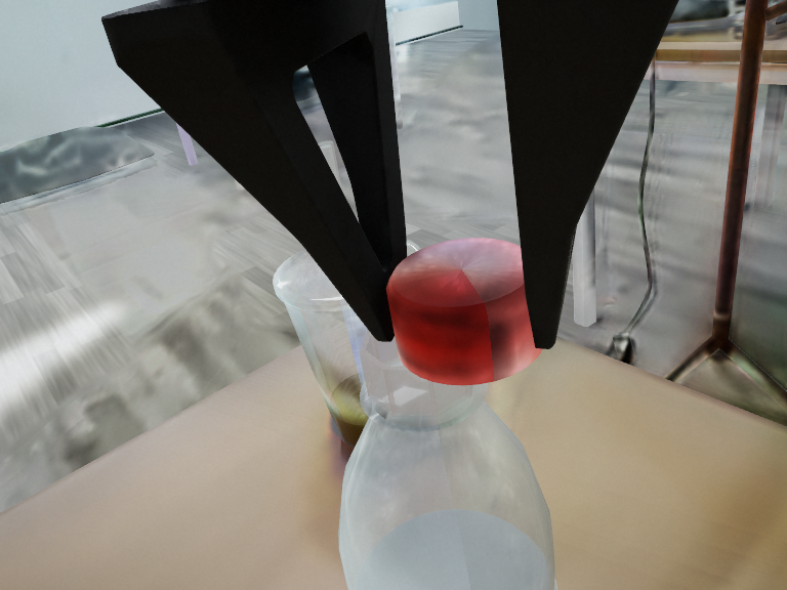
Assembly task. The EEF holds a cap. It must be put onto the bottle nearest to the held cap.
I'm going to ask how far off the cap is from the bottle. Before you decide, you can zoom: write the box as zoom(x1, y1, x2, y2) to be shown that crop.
zoom(320, 140, 710, 530)
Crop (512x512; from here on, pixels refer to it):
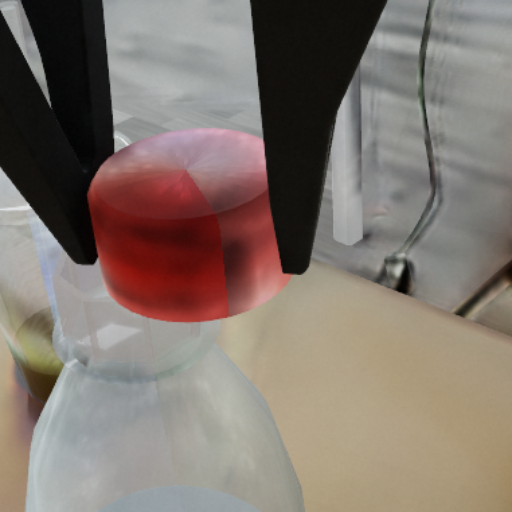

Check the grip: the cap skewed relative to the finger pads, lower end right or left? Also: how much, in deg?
1° right

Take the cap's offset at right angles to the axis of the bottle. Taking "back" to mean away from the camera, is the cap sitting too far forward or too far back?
too far forward

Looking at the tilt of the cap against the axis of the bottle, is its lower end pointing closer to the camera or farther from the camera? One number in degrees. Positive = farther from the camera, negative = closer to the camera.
0

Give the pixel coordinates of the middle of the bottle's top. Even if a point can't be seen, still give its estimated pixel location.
[126, 259]

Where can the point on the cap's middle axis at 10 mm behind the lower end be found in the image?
[190, 209]

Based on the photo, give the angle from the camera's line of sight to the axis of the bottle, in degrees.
57

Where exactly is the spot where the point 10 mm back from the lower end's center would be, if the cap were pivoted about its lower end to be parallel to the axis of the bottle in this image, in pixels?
[191, 208]

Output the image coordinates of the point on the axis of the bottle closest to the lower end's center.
[122, 234]
